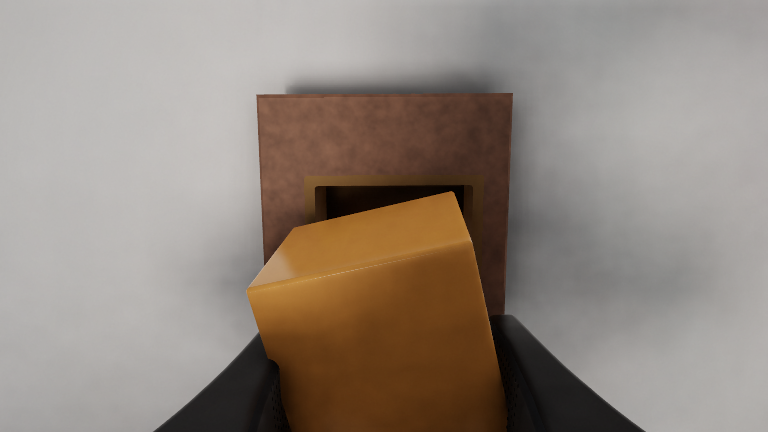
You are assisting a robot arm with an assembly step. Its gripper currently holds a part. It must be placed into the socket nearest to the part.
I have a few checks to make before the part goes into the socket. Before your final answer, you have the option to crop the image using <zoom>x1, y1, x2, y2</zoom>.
<zoom>230, 62, 600, 432</zoom>
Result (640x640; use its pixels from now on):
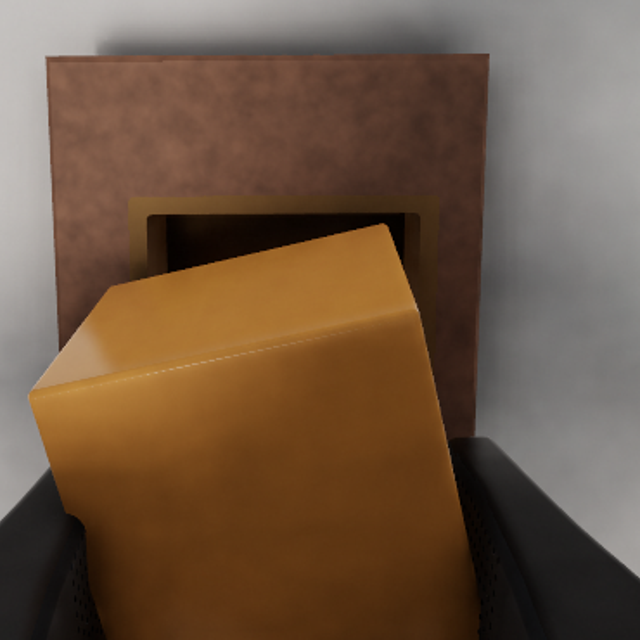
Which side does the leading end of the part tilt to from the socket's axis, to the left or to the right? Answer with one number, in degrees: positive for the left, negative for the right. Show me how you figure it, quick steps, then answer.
Leading end at (277, 385)
30 mm back along its center line: (268, 485)
If it were straight, that would be at (271, 467)
The difference has a component of 1.7 px to the left
At about 8.87 px/mm, that's 1.7 / 8.87 = 0.2 mm
Its back end leans asin(0.2 / 30) = 0° that way
Answer: 0
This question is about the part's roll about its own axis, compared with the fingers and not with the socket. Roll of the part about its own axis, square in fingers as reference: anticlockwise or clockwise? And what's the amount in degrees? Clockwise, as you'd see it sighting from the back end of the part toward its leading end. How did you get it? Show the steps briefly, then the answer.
Across its leading end, its midline runs from (144, 413) to (415, 357)
Square in the fingers, that would run from (139, 382) to (418, 388)
So it's rolled about 14° anticlockwise
Answer: anticlockwise, 14 degrees
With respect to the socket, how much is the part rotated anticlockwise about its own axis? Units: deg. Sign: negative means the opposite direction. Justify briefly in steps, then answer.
Across its leading end, its midline runs from (144, 413) to (415, 357)
Matched to the socket, that would run from (139, 384) to (418, 387)
So it's rolled about 13° anticlockwise
Answer: 13
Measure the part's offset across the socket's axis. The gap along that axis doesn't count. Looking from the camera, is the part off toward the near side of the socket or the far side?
Far side
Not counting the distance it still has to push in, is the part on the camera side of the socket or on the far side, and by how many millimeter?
On the far side, 3.3 mm.
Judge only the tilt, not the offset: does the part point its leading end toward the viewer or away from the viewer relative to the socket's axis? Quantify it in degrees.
toward, 4 degrees
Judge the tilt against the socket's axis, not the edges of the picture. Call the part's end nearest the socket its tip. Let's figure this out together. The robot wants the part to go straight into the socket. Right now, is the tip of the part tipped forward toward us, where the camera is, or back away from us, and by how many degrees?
Forward toward us, 4 degrees.
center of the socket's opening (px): (282, 346)
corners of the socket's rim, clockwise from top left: (145, 213), (420, 213), (414, 474), (152, 471)
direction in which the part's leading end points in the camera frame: [0.05, -0.25, 0.97]
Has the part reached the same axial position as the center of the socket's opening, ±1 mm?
no
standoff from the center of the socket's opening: 9.4 mm
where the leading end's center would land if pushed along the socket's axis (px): (279, 366)
